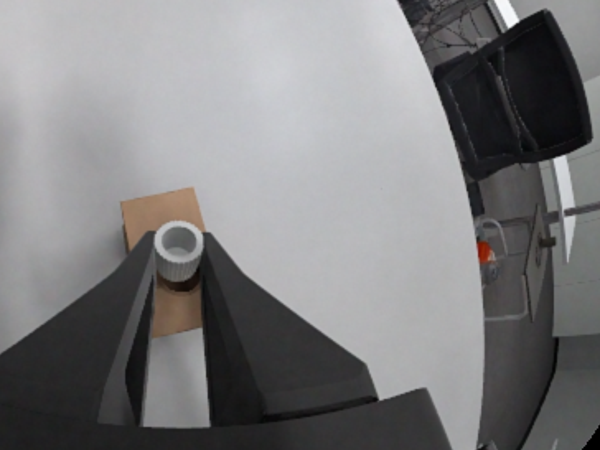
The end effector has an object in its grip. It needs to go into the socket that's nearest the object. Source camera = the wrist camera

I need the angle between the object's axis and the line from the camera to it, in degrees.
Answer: 28

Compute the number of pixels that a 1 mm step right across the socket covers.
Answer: 2.7

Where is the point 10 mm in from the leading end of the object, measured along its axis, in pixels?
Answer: [178, 250]

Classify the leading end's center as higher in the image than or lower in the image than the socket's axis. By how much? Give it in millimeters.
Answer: 0.6 mm higher

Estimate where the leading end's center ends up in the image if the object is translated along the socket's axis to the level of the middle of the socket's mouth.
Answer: [175, 269]

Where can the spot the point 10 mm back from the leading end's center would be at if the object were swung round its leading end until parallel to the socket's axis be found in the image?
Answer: [177, 259]

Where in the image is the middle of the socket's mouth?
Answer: [181, 270]

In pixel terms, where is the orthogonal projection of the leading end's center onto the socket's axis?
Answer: [182, 266]

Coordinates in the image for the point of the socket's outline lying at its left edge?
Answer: [159, 270]

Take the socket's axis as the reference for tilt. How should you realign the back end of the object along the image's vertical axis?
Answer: Tilt it down

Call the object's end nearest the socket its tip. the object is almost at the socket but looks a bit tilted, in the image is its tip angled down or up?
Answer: its tip is angled down.

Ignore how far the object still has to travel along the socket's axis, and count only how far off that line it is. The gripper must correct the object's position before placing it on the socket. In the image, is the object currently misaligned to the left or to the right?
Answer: To the left

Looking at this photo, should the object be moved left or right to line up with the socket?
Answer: It should be moved right.

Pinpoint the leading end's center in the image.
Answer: [176, 264]
